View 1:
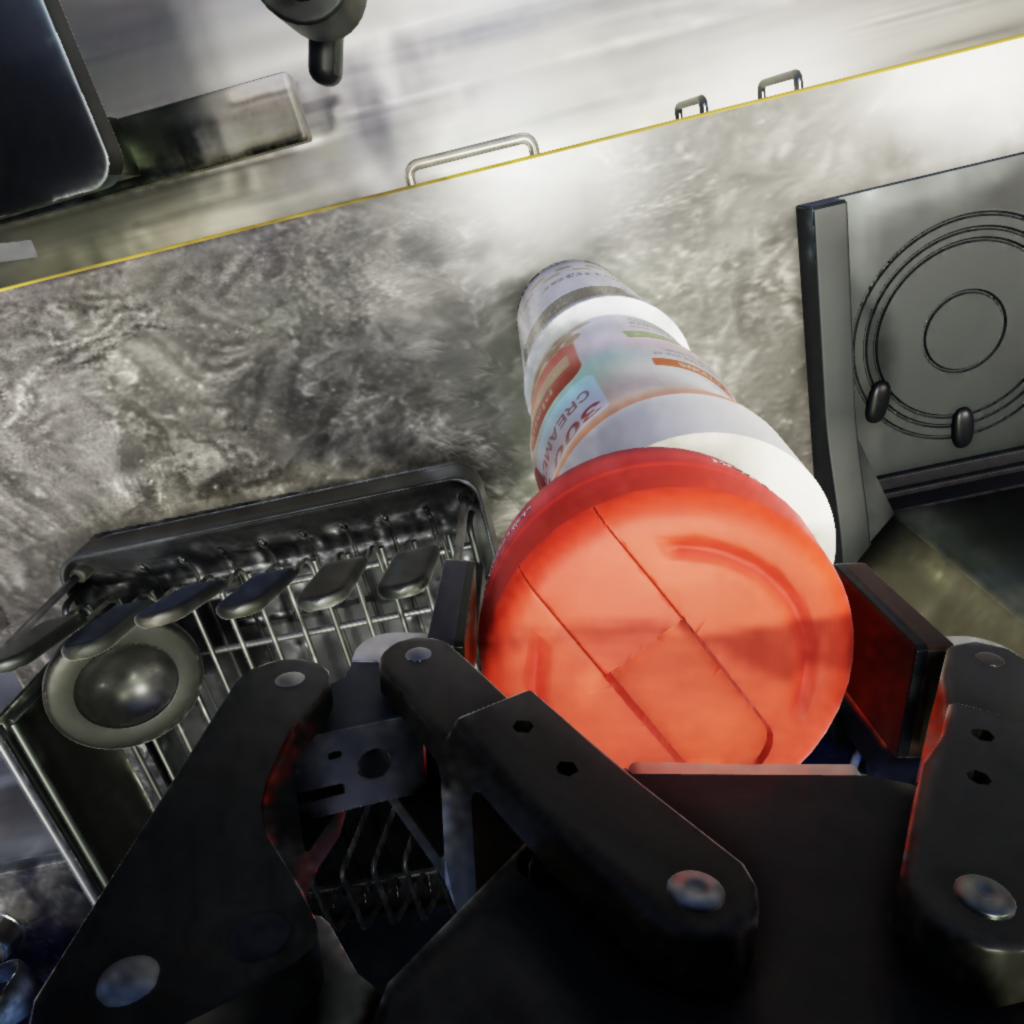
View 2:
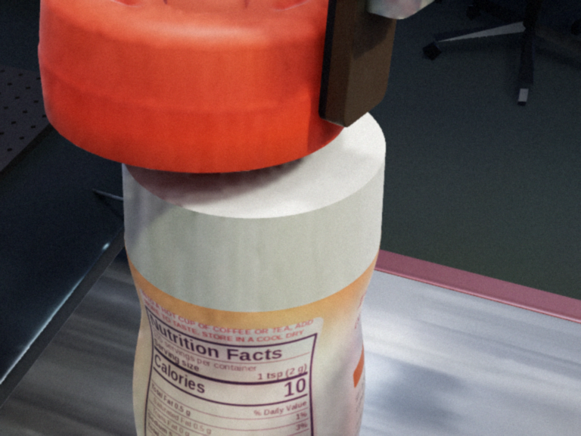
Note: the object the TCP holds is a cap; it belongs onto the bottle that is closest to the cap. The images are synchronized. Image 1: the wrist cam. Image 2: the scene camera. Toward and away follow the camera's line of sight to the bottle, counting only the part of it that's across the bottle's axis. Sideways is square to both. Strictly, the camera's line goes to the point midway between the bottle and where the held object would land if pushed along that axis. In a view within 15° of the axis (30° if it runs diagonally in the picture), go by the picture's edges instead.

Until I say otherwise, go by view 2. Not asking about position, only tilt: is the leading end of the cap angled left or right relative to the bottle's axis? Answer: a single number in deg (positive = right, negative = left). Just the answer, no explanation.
-3
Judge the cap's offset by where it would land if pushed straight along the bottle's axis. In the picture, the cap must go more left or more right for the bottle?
More right
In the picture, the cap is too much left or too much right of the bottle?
Too much left
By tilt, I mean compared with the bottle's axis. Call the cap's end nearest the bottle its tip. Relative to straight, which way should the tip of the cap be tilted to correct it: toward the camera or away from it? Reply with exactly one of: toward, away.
away
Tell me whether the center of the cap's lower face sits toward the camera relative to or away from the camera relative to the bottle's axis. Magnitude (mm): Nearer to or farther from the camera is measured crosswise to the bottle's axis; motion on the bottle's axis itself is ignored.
3.4 mm away
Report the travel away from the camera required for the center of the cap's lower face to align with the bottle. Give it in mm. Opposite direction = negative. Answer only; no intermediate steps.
-3.4
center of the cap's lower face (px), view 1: (643, 607)
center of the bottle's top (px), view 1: (695, 569)
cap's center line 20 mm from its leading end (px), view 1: (660, 649)
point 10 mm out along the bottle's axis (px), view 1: (705, 590)
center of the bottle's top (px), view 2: (254, 138)
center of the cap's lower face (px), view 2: (200, 103)
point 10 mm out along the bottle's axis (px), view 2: (255, 104)
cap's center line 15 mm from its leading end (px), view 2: (201, 47)
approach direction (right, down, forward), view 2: [-0.05, 0.79, 0.62]
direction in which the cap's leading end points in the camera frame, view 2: [-0.08, 0.84, 0.54]
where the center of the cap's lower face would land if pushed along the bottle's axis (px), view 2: (200, 130)
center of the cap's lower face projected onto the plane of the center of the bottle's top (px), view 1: (637, 589)
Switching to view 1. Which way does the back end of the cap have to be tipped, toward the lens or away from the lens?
Away from the lens
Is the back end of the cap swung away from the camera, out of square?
No
